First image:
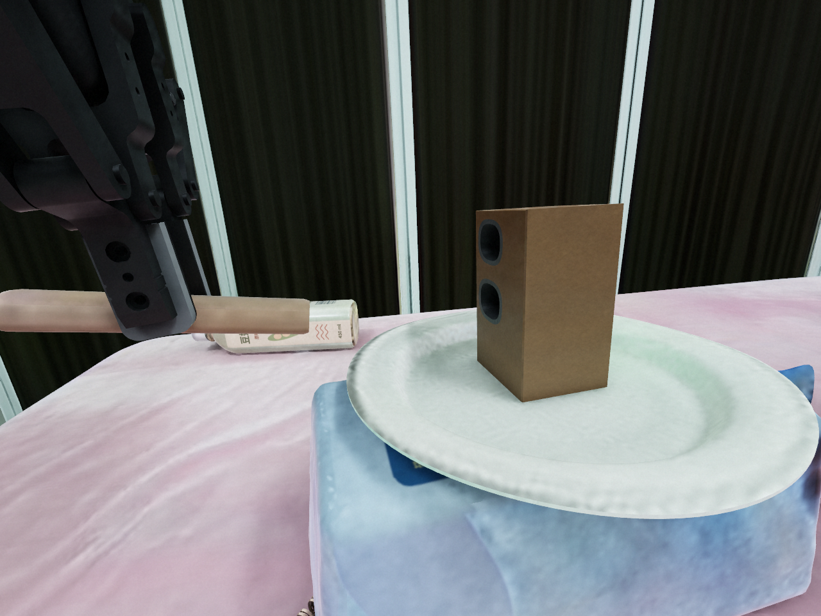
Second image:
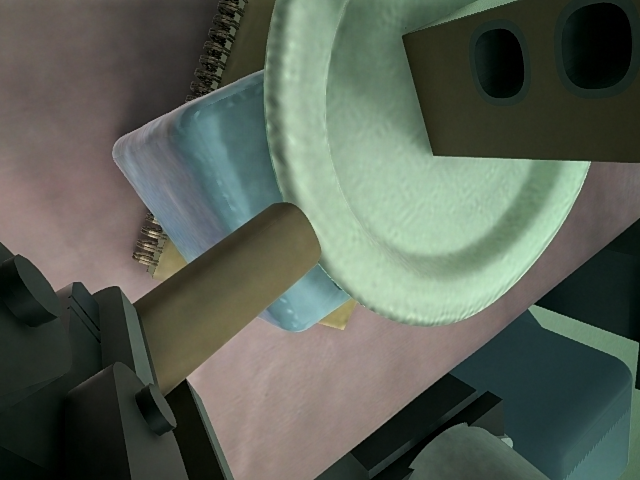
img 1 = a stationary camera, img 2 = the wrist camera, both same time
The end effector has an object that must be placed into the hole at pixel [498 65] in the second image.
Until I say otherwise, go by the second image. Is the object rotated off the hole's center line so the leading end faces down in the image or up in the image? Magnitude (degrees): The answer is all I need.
5 degrees up

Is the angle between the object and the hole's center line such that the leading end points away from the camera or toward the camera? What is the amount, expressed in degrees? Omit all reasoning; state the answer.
8 degrees away

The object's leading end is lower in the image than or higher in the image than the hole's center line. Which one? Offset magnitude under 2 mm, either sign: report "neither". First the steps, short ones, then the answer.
Leading end at (299, 230), hole at (498, 65)
Gap along the axis ≈ 86.9 mm
Pushed straight in, it lands at (518, 94)
Its miss has a component of 35.7 px down in the image
Scale that way ≈ 3.18 px/mm
Offset = 35.7 / 3.18 = 11.2 mm
So: Lower
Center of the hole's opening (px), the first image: (489, 301)
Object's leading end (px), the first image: (309, 316)
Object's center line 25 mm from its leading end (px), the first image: (244, 315)
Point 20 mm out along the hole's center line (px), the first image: (451, 305)
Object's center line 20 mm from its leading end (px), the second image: (236, 280)
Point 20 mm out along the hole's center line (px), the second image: (456, 88)
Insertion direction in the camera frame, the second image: [0.78, -0.50, 0.37]
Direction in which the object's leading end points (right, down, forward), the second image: [0.67, -0.56, 0.48]
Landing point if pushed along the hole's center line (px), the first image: (498, 294)

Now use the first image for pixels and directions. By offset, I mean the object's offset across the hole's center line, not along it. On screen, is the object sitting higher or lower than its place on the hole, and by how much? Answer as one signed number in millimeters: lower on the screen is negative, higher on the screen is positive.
+2.5 mm

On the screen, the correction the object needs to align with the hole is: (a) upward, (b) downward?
(b) downward
